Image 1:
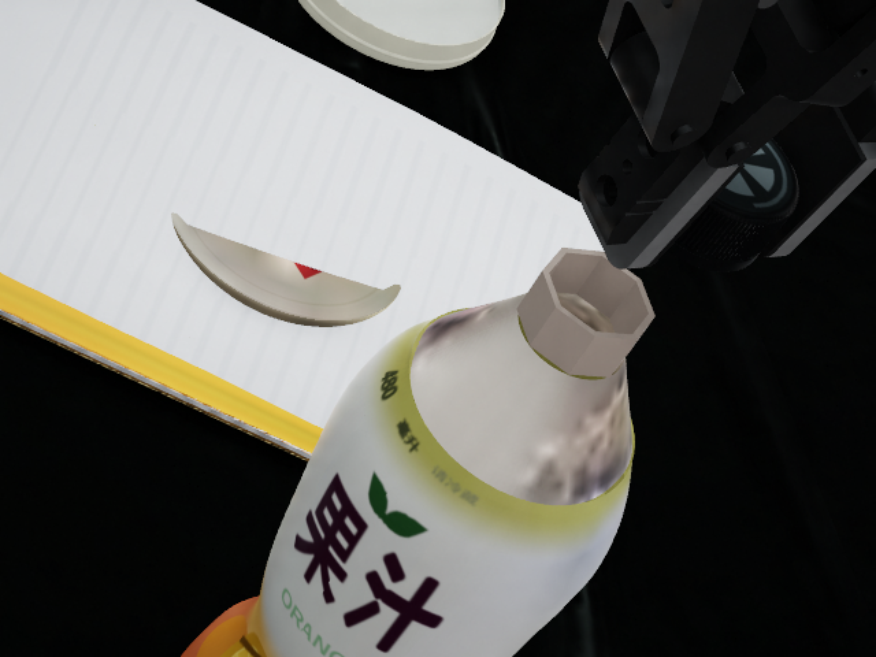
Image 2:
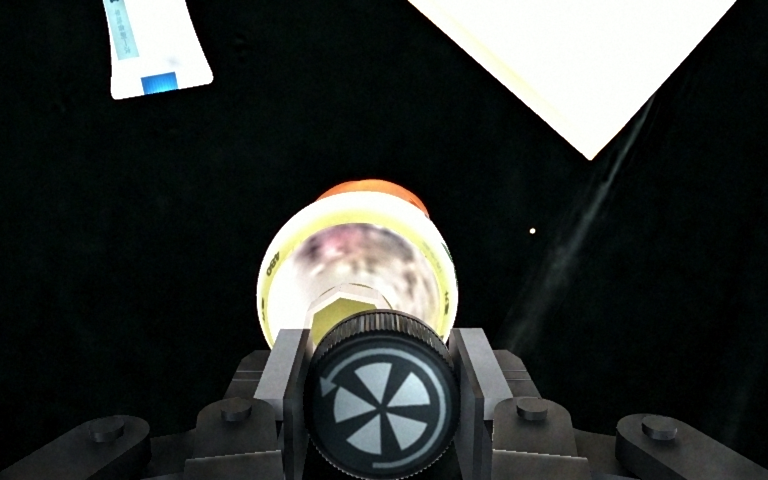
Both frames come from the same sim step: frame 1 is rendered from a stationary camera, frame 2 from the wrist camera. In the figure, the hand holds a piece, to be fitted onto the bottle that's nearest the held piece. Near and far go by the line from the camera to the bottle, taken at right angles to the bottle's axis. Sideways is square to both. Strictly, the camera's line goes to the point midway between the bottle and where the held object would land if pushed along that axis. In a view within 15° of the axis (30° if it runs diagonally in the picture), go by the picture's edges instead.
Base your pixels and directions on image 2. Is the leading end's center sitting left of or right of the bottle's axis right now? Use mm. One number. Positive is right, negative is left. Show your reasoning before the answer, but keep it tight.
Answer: Leading end at x=381, y=379, bottle at x=348, y=341
Gap along the axis ≈ 26.3 mm
Pushed straight on, it lands at x=382, y=346
Its miss has a component of 33.7 px right
Scale that way ≈ 3.94 px/mm
Offset = 33.7 / 3.94 = 8.6 mm
Answer: +8.6

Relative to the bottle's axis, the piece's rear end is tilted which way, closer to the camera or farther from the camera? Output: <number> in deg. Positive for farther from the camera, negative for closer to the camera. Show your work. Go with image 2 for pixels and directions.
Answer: Leading end at x=381, y=379
10 mm back along its center line: x=381, y=396
If it were straight, that would be at x=381, y=394
The difference has a component of 1.9 px farther from the camera
At about 4.77 px/mm, that's 1.9 / 4.77 = 0.4 mm
Its rear end leans asin(0.4 / 10) = 2° that way, so its leading end points closer to the camera
Answer: +2
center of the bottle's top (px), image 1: x=599, y=293
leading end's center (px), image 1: x=692, y=211
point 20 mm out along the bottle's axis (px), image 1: x=643, y=229
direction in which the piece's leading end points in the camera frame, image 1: [-0.43, 0.61, 0.67]
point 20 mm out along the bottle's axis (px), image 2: x=344, y=364
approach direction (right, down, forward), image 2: [0.00, -0.12, 0.99]
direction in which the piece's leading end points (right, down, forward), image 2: [-0.01, -0.16, 0.99]
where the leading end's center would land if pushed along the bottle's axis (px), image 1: x=633, y=295
